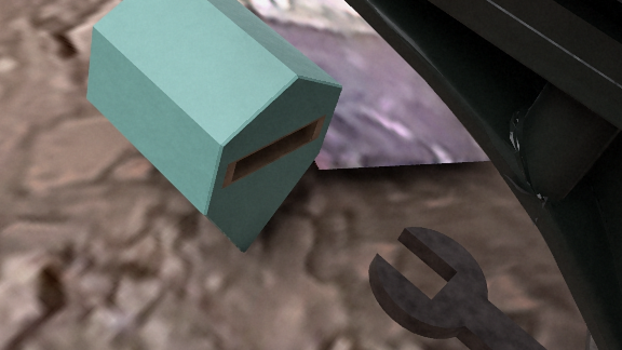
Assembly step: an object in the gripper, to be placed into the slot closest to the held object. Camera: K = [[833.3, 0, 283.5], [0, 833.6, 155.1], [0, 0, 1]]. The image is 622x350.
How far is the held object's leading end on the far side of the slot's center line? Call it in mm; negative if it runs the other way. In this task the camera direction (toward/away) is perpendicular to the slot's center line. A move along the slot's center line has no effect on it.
-5.8
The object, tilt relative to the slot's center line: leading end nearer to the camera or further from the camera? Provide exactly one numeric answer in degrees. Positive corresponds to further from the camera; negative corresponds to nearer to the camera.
-7
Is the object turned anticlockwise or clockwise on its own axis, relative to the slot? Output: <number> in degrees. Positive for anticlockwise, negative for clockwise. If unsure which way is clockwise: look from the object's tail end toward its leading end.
-1
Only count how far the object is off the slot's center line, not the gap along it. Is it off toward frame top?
Yes
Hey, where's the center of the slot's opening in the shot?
(276, 150)
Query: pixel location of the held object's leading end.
(387, 246)
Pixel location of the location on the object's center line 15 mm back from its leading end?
(447, 297)
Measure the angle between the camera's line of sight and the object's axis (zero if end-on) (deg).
82
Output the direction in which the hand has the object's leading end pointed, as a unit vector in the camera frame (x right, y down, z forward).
[-0.73, -0.62, 0.29]
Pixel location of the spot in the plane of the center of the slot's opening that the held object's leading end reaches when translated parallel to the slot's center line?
(269, 140)
